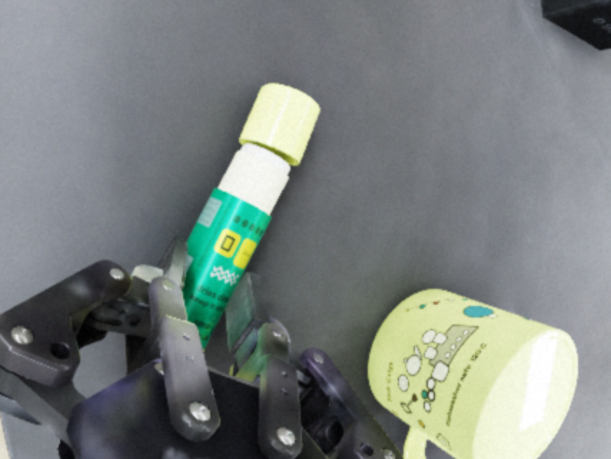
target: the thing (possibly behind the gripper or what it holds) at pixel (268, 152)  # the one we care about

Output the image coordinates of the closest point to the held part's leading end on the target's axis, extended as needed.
x=267, y=156
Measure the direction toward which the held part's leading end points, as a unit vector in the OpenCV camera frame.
[0.45, -0.89, 0.06]
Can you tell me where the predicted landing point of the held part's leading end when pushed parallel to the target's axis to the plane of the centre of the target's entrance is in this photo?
x=269, y=152
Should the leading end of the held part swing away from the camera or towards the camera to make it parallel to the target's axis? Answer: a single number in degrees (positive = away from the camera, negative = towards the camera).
-2
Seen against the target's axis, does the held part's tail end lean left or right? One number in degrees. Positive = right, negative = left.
-6
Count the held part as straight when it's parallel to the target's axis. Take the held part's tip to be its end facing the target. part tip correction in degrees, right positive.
-6
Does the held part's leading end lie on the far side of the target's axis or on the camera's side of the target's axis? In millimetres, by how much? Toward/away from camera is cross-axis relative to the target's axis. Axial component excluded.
Hard to tell from this view: somewhere between 4.0 mm to the camera's side and 12.0 mm to the far side. A closer look or another angle would help.
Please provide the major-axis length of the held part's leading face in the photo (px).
53 px
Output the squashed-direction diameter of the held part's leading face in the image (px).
11 px
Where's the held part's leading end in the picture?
x=267, y=156
